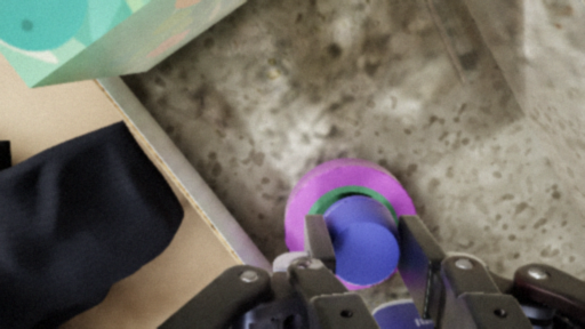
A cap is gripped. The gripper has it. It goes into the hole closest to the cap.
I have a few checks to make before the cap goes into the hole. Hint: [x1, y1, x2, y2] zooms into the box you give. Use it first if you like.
[260, 150, 430, 320]
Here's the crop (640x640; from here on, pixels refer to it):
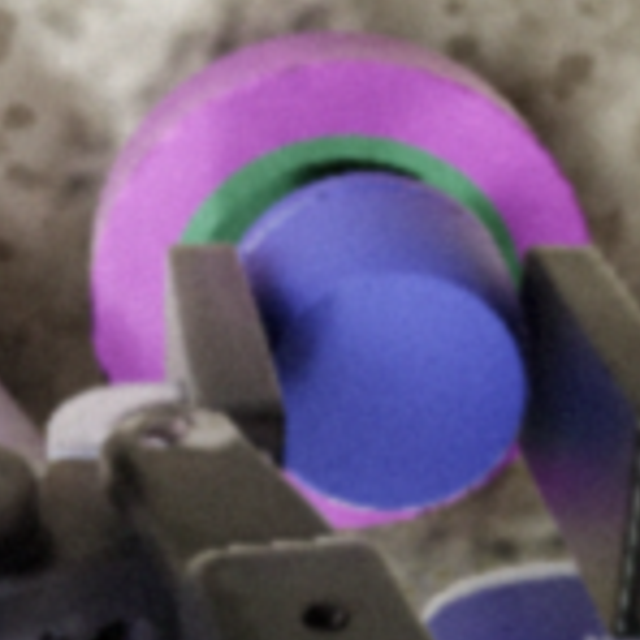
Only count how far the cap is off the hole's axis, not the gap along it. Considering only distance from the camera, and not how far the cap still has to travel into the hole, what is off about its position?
It is too close to the camera
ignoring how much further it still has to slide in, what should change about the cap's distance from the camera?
make it farther
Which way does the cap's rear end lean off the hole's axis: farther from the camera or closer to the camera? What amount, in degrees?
0°
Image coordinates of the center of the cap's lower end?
x=363, y=306
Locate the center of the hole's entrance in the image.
x=343, y=305
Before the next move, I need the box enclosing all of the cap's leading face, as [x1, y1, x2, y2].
[218, 169, 508, 438]
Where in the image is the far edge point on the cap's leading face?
x=407, y=430
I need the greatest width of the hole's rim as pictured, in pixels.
311
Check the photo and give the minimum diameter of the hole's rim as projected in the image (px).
284
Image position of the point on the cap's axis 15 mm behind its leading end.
x=384, y=365
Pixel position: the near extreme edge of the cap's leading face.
x=318, y=177
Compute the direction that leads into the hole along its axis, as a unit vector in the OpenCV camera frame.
[0.00, -0.25, 0.97]
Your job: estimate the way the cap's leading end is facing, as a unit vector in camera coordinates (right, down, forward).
[0.00, -0.25, 0.97]
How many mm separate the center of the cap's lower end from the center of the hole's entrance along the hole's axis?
11.8 mm
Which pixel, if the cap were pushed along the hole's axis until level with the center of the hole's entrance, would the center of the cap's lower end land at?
x=348, y=266
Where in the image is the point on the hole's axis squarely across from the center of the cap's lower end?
x=358, y=347
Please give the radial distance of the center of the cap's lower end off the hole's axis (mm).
4.9
